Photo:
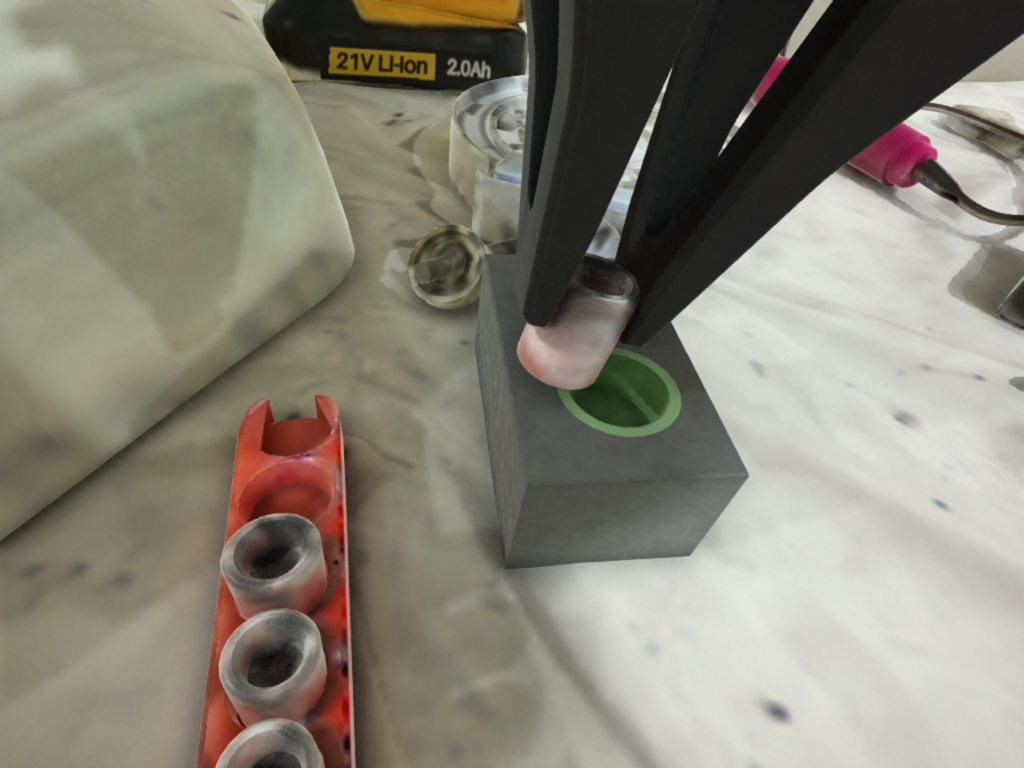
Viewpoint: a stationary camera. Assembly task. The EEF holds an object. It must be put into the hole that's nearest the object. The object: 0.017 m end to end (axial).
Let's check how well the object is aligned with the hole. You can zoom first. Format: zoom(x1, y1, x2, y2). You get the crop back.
zoom(360, 160, 720, 520)
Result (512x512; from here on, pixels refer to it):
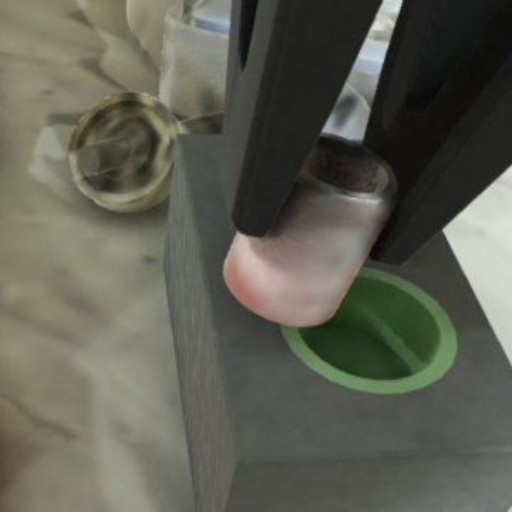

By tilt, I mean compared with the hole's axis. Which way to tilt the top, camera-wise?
Toward the camera.

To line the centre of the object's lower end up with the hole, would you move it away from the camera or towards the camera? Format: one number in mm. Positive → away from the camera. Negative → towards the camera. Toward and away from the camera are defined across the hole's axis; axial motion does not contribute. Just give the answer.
5.2

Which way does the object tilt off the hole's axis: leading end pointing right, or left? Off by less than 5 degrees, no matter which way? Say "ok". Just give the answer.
Left

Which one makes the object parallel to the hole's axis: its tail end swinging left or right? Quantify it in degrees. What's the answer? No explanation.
8 degrees left

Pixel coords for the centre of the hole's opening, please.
(367, 324)

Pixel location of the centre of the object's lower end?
(281, 285)

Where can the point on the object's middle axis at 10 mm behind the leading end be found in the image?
(313, 215)

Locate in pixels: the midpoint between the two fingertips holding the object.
(306, 226)

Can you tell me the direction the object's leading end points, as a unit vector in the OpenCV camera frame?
[-0.29, 0.72, 0.63]

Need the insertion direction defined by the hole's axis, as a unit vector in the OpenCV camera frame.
[-0.13, 0.69, 0.71]

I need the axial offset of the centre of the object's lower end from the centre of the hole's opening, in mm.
6.7

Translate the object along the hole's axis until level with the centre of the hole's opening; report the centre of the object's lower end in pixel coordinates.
(270, 325)

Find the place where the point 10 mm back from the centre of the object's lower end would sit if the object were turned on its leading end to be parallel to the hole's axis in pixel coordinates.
(298, 216)
